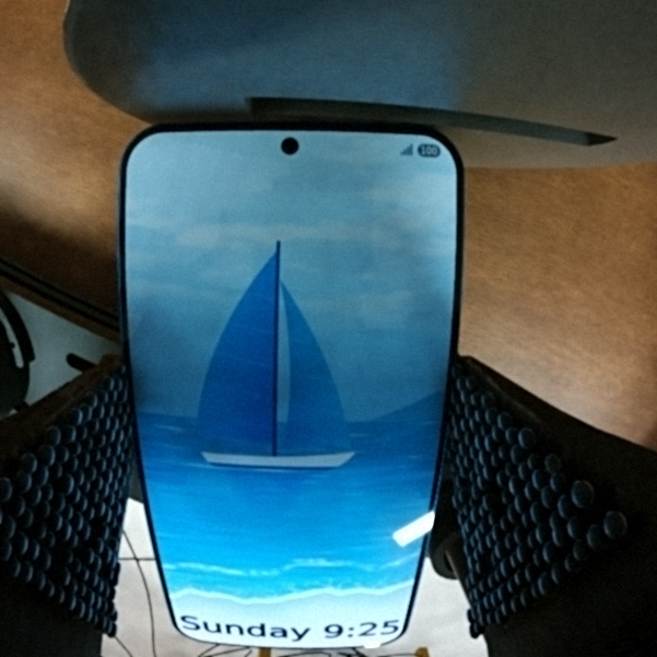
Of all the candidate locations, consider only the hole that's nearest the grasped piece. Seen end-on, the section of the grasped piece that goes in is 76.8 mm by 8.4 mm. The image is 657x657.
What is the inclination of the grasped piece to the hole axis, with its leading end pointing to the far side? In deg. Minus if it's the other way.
0.5
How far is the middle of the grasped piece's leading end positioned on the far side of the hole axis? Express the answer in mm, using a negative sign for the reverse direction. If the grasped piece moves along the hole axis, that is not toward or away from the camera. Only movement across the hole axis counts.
5
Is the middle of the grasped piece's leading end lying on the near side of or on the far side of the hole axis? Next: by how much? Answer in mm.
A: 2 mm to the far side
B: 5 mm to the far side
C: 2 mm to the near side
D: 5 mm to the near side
B
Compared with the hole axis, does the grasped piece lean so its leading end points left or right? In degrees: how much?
left, 1.0 degrees
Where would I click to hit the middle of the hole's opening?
(450, 119)
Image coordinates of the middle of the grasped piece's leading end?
(295, 122)
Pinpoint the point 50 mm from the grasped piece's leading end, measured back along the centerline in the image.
(289, 350)
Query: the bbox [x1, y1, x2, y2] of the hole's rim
[242, 96, 622, 147]
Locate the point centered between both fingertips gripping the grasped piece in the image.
(289, 380)
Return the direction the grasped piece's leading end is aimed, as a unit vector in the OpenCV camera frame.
[0.03, -1.00, -0.03]
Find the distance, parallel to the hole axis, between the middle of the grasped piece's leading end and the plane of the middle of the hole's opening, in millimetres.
1 mm
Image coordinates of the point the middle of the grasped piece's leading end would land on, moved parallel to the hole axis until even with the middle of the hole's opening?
(296, 119)
